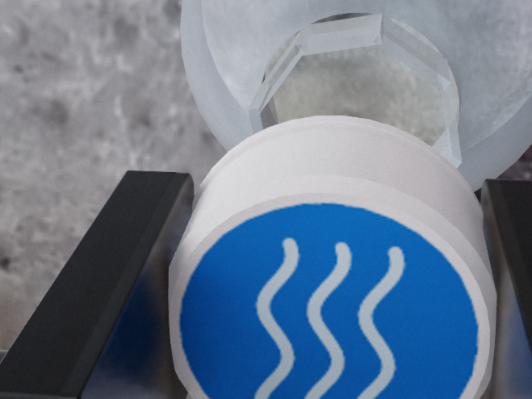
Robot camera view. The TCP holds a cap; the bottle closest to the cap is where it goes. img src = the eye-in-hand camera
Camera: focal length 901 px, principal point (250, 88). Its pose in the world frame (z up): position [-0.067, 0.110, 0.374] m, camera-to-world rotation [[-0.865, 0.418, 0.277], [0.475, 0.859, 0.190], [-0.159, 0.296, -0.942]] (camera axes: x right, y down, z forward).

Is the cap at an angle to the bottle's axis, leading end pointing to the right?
No
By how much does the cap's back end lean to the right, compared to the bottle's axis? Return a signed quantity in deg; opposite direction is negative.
2
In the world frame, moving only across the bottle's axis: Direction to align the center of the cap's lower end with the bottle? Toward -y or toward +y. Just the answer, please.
-y
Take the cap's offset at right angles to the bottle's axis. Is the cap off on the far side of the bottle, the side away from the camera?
Yes
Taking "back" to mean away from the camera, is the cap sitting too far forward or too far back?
too far back
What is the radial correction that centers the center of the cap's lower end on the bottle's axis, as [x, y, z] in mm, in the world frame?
[-4.0, -5.5, 0.0]
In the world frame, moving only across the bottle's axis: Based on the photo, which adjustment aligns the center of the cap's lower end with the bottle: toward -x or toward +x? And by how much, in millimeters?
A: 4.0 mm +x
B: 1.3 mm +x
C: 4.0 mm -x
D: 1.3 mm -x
C
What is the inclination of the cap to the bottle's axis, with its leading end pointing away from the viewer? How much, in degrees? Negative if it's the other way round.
-2
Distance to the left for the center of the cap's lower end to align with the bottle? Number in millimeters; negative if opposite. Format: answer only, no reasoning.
-0.1
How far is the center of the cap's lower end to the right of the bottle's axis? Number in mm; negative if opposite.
-0.1
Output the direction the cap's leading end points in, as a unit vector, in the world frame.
[0.01, -0.04, -1.00]
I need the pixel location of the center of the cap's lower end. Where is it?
(334, 257)
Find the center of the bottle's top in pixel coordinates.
(353, 135)
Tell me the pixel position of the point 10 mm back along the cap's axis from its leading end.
(329, 311)
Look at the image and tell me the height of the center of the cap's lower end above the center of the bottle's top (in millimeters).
18.5
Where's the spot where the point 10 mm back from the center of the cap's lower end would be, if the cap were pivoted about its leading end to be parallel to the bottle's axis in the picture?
(326, 308)
